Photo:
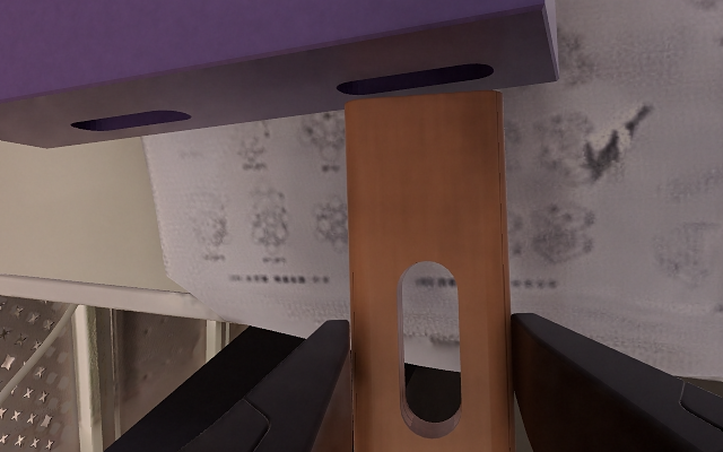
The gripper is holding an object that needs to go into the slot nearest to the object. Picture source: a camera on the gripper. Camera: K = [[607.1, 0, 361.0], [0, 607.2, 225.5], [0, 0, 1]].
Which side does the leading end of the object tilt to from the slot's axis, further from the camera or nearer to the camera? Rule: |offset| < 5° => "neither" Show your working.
Leading end at (422, 100)
50 mm back along its center line: (431, 375)
If it were straight, that would be at (435, 376)
The difference has a component of 0.5 px further from the camera
At about 1.14 px/mm, that's 0.5 / 1.14 = 0.4 mm
Its tail end leans asin(0.4 / 50) = 0° that way
=> neither
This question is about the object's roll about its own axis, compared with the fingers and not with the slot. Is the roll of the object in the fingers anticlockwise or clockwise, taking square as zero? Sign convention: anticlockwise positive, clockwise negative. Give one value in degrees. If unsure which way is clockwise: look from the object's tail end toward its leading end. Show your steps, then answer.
Across its leading end, its midline runs from (345, 106) to (502, 95)
Square in the fingers, that would run from (344, 102) to (499, 99)
So it's rolled about 11° anticlockwise
=> +11
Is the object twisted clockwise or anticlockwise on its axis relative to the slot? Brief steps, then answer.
Across its leading end, its midline runs from (345, 106) to (502, 95)
Matched to the slot, that would run from (350, 109) to (501, 91)
So it's rolled about 11° clockwise
=> Clockwise
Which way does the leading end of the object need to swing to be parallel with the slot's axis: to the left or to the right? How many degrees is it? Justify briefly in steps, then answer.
Leading end at (422, 100)
50 mm back along its center line: (431, 375)
If it were straight, that would be at (435, 376)
The difference has a component of 3.8 px to the left
At about 5.59 px/mm, that's 3.8 / 5.59 = 0.7 mm
Its tail end leans asin(0.7 / 50) = 1° that way, so its leading end points to the right
=> Left, 1°
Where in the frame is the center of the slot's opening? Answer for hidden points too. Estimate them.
(412, 80)
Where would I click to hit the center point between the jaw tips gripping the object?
(419, 345)
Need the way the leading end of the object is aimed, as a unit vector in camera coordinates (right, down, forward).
[-0.03, -1.00, 0.04]
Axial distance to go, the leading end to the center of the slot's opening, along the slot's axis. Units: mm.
4.0 mm
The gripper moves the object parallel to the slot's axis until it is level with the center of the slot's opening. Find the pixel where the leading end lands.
(421, 79)
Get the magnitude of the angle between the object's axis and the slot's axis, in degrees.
1°
